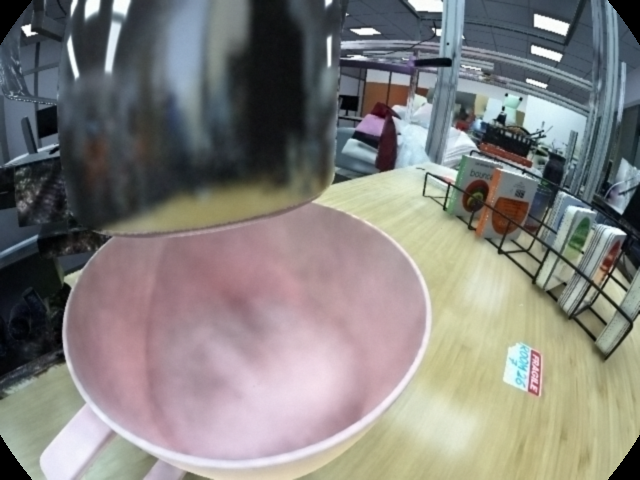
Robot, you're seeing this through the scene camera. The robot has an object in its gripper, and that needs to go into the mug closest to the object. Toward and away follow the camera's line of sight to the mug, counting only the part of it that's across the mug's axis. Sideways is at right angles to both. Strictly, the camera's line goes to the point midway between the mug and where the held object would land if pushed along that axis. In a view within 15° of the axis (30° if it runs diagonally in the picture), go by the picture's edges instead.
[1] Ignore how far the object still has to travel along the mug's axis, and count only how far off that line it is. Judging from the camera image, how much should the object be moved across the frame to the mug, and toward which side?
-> 9.2 mm toward the right
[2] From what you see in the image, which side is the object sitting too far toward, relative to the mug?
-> The left
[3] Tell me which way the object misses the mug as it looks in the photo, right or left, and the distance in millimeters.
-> Left, 9.2 millimeters
